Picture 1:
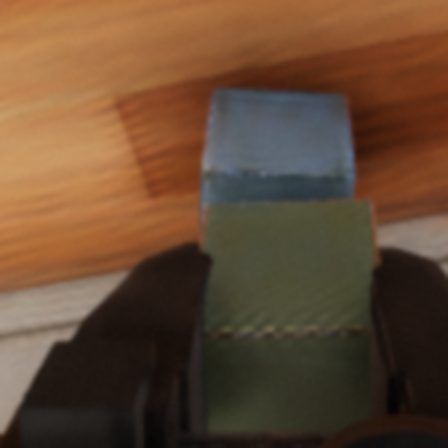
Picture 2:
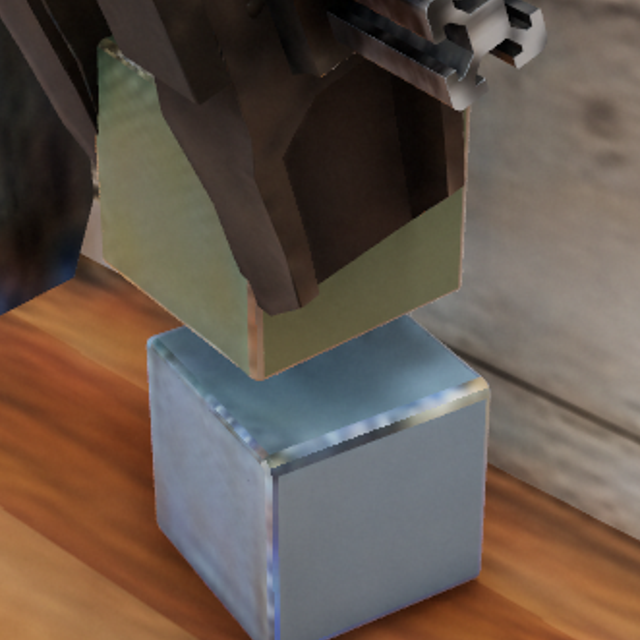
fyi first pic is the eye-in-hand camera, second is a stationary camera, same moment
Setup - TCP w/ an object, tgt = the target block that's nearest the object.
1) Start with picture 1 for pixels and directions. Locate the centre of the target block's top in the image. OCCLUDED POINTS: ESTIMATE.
(274, 234)

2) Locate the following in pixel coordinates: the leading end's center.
(292, 263)

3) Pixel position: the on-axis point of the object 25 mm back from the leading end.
(290, 377)

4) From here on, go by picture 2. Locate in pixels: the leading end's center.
(281, 276)

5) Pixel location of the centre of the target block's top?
(314, 357)

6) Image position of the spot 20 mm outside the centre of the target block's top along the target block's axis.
(313, 208)

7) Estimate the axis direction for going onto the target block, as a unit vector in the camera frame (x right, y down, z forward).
[0.04, 0.84, 0.55]

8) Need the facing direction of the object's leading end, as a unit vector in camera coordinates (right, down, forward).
[0.04, 0.83, 0.55]

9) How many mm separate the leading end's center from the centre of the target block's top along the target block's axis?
9.9 mm

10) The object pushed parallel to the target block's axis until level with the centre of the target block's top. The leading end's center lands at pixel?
(282, 348)

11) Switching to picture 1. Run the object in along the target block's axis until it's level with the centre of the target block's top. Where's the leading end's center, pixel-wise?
(292, 226)

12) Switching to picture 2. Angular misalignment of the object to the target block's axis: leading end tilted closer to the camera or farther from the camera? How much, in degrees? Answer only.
Farther, 1°

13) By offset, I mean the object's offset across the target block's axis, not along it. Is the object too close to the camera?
No.

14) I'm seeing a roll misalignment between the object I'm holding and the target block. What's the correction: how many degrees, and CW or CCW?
7° CW

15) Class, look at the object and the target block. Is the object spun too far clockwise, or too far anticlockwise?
anticlockwise

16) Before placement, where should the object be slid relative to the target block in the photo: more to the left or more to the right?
It should be slid more to the right.

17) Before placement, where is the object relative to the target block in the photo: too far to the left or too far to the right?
It's too far to the left.
